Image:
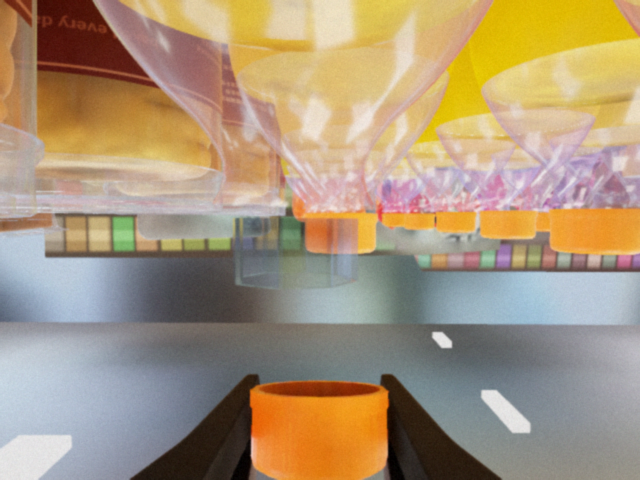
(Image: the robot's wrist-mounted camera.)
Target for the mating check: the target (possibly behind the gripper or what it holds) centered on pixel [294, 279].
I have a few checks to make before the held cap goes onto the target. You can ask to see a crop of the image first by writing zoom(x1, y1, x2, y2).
zoom(100, 160, 420, 480)
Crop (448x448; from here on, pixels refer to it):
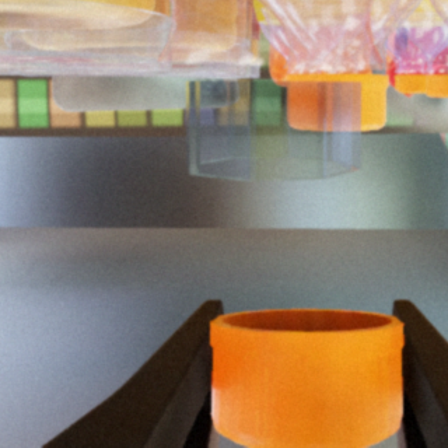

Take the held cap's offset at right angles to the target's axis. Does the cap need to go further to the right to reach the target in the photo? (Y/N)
N

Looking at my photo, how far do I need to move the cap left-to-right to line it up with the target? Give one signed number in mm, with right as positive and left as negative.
-5.6 mm

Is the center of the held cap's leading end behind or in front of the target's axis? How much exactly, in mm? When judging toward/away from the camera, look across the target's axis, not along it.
8.3 mm behind

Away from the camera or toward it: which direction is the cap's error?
Away from the camera.

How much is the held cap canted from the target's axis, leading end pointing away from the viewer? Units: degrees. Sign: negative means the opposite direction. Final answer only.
15

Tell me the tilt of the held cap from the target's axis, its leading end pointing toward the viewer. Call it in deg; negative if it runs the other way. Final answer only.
-15

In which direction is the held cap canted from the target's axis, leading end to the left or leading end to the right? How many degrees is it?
0°

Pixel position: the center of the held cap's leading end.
(307, 319)

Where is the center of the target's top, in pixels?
(271, 167)

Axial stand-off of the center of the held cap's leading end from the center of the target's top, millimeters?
26.4 mm

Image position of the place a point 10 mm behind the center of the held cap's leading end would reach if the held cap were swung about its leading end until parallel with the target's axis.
(306, 378)

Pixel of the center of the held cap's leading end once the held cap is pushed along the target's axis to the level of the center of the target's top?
(308, 159)
